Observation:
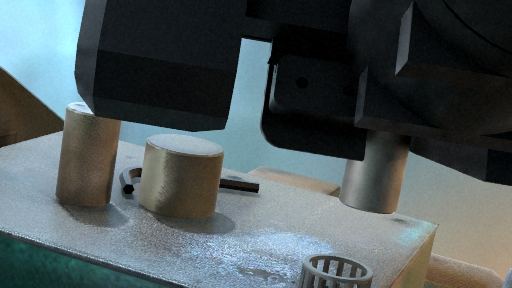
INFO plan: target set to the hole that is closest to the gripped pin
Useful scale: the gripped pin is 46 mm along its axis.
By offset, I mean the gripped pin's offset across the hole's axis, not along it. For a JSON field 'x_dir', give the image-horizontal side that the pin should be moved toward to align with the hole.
left

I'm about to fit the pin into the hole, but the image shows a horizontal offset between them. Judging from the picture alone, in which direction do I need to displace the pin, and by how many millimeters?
Left, 5.6 mm.

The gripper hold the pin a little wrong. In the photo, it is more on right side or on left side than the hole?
Right side

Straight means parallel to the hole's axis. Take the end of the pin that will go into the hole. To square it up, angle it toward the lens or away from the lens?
Away from the lens

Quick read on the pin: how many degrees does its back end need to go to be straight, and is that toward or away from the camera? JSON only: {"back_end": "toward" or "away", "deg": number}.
{"back_end": "toward", "deg": 3}
